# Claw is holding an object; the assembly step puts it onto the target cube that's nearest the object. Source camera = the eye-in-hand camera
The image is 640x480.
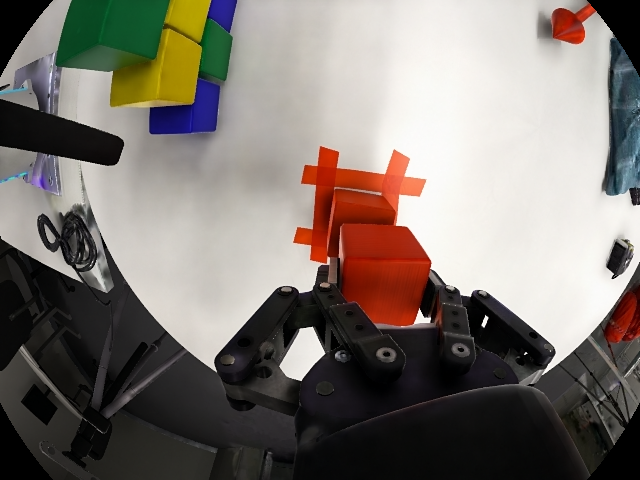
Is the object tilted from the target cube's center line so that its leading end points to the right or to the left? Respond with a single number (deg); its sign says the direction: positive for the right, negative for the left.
0.3

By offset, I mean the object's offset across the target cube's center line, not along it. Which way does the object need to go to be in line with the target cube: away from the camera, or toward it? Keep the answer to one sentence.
It needs to go toward the camera.

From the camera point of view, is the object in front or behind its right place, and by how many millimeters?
Behind, 9.4 mm

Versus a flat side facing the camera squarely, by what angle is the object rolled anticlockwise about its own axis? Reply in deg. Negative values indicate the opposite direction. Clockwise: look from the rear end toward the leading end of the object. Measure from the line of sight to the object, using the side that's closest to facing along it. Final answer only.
-19.8

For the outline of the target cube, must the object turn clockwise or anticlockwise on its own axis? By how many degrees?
clockwise, 6.6 deg

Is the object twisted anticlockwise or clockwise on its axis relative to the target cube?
anticlockwise

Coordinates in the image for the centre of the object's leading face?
(372, 255)

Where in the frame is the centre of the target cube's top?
(361, 235)

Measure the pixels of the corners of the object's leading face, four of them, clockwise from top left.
(340, 222), (409, 225), (398, 283), (337, 282)

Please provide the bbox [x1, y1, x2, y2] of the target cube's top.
[326, 201, 397, 265]

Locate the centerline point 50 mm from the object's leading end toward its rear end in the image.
(383, 297)

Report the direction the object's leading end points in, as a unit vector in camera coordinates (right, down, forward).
[0.06, -0.42, 0.91]

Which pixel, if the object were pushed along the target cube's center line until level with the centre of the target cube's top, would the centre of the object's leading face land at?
(368, 244)

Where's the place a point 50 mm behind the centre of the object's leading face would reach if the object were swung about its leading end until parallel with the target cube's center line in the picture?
(383, 296)
